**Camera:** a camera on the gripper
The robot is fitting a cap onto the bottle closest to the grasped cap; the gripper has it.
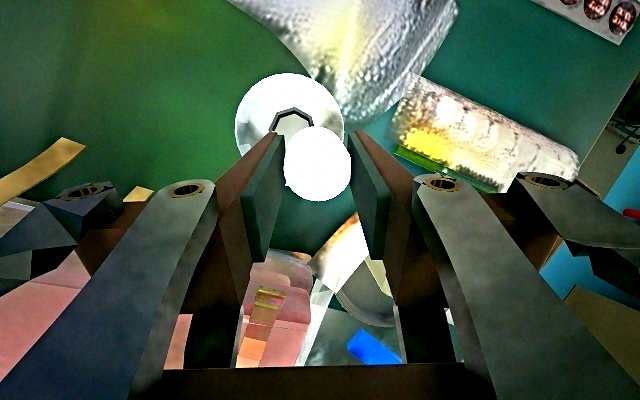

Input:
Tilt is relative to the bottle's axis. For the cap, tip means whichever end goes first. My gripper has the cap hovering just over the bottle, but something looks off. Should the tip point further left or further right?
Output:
Further left.
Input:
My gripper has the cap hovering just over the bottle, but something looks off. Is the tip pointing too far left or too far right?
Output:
Too far right.
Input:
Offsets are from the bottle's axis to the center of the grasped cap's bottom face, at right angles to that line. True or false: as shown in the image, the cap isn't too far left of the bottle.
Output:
True
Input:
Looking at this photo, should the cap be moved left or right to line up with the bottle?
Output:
It should be moved left.
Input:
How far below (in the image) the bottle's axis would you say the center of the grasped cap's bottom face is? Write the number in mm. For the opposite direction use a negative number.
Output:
12
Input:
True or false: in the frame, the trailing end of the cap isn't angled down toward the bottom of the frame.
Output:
False
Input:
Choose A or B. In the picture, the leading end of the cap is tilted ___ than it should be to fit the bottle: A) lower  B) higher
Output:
B
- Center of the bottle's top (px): [292, 132]
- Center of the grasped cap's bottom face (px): [315, 157]
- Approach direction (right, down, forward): [-0.09, -0.22, 0.97]
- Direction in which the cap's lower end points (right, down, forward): [-0.02, -0.41, 0.91]
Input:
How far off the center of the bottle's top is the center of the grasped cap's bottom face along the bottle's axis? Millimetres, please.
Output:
Unclear when looking along the axis: probably 5 to 18 mm. A side view would settle it.
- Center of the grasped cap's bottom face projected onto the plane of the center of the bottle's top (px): [314, 156]
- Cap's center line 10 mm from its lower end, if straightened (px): [317, 158]
